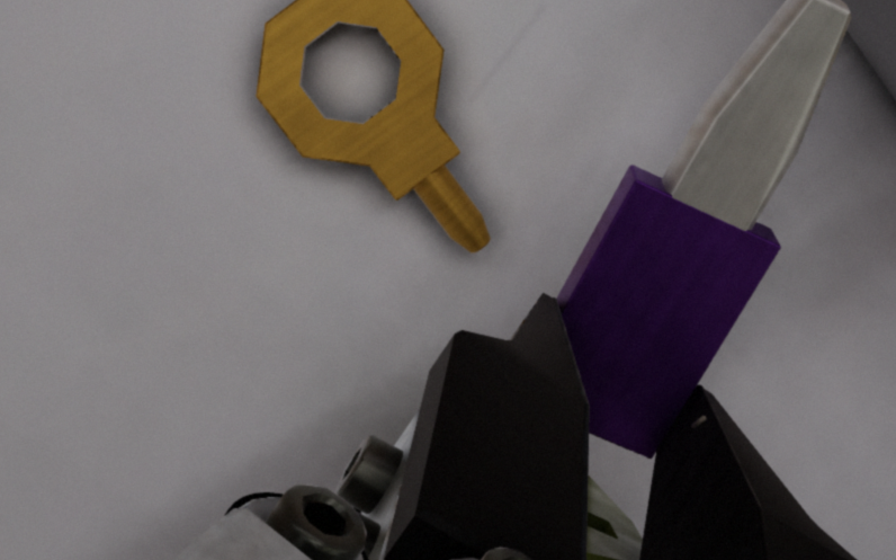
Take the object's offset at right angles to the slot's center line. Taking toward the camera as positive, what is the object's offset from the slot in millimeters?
-4.1 mm

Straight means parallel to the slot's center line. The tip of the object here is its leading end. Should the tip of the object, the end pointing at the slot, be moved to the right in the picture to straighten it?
Yes

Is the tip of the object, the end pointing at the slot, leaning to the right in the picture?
No

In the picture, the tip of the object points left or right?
left

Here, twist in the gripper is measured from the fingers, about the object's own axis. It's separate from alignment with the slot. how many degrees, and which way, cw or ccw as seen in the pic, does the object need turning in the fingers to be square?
6° cw

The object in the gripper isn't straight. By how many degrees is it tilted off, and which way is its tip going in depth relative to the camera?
15°, tip away from the camera

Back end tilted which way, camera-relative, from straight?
Toward the camera.

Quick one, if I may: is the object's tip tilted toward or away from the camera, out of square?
Away

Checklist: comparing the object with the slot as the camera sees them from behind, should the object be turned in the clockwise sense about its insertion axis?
Yes
